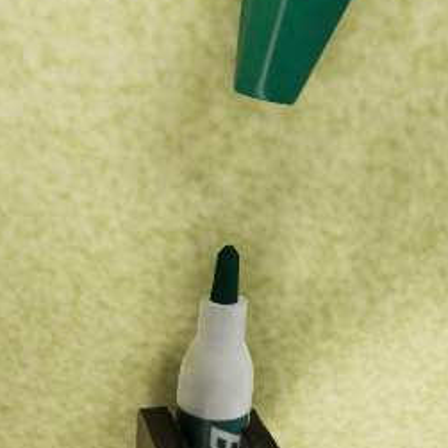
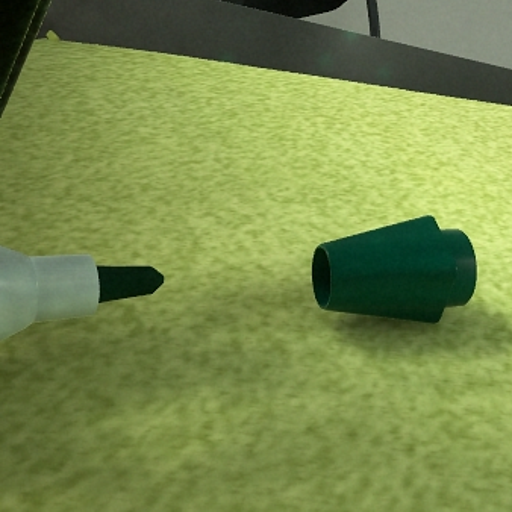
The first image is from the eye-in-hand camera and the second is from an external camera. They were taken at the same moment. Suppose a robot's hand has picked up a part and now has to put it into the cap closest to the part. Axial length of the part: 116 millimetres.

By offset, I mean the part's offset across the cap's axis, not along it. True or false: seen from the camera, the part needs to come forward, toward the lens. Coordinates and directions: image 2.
False
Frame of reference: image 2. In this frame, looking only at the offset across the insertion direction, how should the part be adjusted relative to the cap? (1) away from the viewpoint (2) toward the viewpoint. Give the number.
1
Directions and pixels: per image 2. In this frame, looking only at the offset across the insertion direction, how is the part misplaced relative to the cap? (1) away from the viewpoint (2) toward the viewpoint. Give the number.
2
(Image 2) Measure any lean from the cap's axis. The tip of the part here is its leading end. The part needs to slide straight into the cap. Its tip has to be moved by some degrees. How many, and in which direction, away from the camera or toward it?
11 degrees, toward the camera.
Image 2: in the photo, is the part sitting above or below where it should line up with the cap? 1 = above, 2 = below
1
